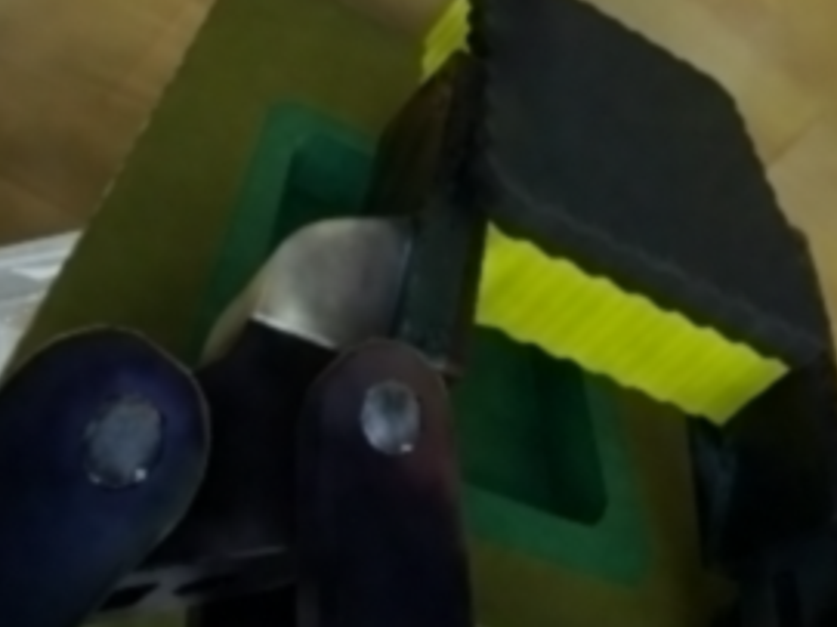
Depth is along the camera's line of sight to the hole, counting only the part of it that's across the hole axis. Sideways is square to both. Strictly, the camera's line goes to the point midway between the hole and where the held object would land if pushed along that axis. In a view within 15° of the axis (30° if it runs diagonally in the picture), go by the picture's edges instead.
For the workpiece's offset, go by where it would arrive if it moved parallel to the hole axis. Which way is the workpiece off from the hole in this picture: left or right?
right
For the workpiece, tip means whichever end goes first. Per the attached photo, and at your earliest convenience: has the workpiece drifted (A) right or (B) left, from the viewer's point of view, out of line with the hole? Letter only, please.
A
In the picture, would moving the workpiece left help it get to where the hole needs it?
Yes
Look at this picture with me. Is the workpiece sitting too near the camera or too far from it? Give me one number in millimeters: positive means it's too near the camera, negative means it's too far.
-4.2 mm
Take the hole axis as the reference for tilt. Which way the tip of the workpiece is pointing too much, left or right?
It points too much to the left.
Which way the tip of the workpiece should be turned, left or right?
It should be turned to the right.
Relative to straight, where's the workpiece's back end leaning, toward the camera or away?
It's leaning toward the camera.
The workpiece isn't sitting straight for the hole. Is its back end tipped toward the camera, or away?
Toward
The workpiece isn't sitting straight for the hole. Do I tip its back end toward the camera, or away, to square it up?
Away
